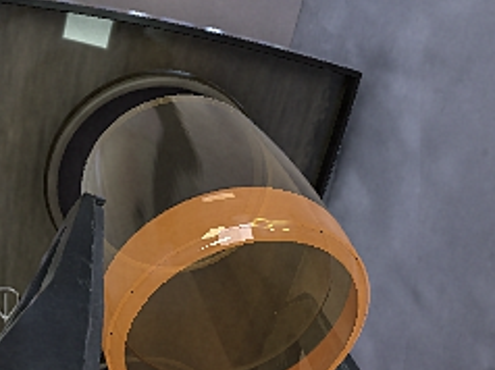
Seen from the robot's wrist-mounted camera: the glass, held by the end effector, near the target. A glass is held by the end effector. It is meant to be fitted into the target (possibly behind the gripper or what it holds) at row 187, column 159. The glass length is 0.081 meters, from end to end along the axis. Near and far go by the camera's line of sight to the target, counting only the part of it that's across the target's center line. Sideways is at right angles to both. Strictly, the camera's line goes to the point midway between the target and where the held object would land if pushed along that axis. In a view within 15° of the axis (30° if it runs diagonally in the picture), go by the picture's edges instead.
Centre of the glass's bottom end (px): (180, 190)
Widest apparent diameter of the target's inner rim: 203 px
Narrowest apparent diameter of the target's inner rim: 183 px
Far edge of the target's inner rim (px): (199, 261)
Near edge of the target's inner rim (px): (112, 97)
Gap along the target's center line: 0.019 m
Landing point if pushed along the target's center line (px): (169, 171)
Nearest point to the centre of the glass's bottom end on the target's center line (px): (169, 207)
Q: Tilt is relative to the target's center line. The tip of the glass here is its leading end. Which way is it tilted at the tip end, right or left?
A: right
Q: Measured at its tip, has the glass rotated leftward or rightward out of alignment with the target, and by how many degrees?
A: Rightward, 3.1°
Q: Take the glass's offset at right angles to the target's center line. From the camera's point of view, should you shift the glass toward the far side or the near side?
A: The far side
